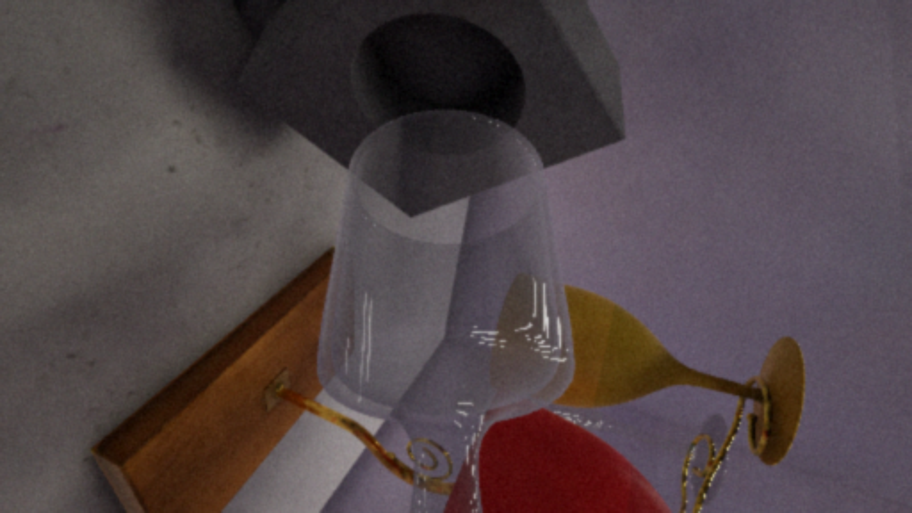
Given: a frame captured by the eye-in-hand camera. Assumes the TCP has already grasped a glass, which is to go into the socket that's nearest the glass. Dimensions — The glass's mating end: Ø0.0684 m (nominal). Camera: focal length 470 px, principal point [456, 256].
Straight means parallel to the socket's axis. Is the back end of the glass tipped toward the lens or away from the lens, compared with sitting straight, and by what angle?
Toward the lens, 6°
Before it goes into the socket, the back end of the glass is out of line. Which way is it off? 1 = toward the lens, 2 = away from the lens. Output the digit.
1
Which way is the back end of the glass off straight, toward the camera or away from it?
Toward the camera, by 6°.
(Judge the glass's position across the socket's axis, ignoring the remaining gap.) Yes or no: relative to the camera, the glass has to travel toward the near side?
No
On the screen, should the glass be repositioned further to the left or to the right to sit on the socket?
It should be repositioned further to the left.
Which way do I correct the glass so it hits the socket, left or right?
left
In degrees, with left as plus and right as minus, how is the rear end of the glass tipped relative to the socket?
-6°
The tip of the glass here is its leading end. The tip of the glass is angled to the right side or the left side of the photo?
It is angled to the left side.
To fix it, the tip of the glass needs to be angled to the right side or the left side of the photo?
It needs to be angled to the right side.
